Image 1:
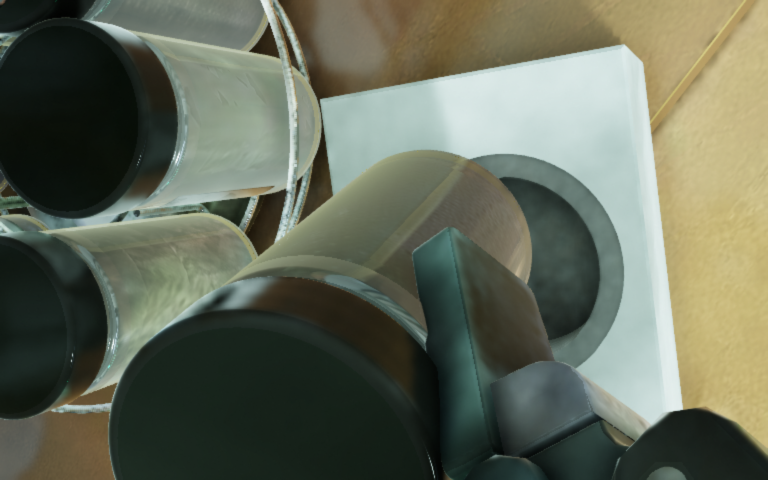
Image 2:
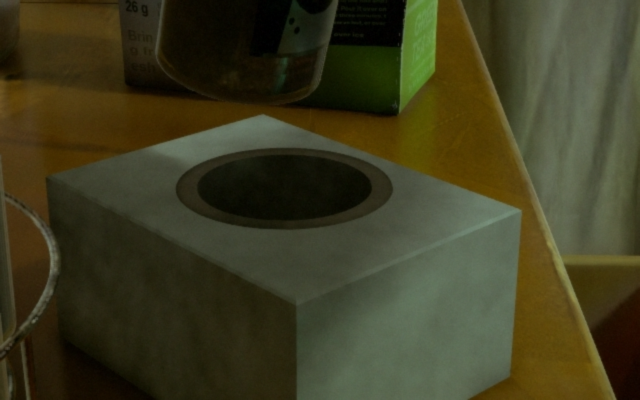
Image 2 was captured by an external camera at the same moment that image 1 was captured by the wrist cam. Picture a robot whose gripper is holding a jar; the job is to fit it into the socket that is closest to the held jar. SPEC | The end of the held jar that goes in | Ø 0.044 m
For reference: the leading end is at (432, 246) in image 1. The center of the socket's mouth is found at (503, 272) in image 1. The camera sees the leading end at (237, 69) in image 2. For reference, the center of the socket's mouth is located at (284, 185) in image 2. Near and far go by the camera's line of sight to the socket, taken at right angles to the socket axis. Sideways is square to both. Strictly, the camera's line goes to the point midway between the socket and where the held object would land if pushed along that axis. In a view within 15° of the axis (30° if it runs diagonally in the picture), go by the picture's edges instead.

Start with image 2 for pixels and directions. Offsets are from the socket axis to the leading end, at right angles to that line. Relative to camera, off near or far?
Far

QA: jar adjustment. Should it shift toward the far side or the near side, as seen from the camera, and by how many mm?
Near side, 4 mm

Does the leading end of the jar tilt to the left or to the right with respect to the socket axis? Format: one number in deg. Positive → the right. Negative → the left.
-11

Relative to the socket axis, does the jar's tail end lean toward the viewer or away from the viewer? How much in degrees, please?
Toward, 8°
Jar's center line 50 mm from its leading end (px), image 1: (363, 342)
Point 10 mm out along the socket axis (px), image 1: (493, 277)
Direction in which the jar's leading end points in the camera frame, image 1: [0.28, -0.31, 0.91]
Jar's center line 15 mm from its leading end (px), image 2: (246, 17)
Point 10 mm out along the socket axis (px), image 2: (284, 150)
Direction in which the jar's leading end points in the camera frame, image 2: [-0.19, 0.85, 0.49]
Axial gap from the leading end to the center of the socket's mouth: 32 mm
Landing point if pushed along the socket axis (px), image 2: (239, 181)
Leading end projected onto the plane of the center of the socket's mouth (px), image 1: (471, 232)

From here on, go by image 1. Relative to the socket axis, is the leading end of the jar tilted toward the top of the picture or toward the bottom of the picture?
Up
